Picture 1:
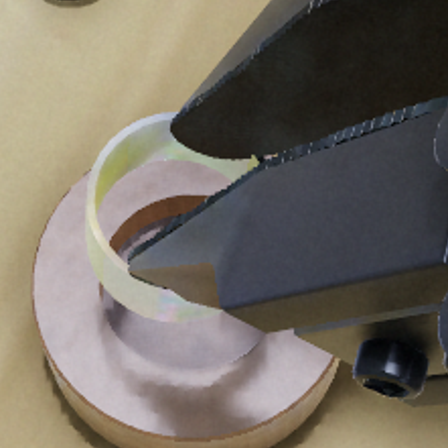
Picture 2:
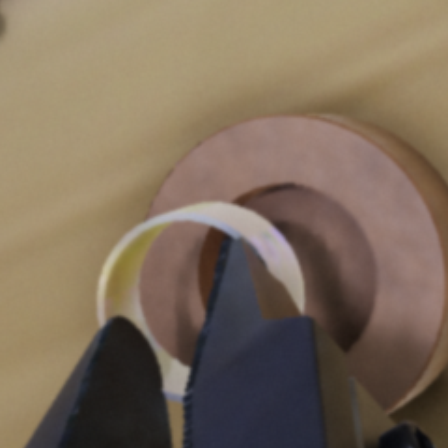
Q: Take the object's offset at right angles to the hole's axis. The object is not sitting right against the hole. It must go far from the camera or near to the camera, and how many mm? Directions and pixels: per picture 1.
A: Far from the camera, by 1 mm.
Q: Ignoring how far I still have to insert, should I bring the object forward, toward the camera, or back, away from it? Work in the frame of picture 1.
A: I should bring it back.
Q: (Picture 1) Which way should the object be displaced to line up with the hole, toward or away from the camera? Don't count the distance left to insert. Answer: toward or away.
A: away
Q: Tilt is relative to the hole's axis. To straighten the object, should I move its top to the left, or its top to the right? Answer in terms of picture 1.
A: Top to the left
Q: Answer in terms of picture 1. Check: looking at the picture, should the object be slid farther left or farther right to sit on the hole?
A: Farther right
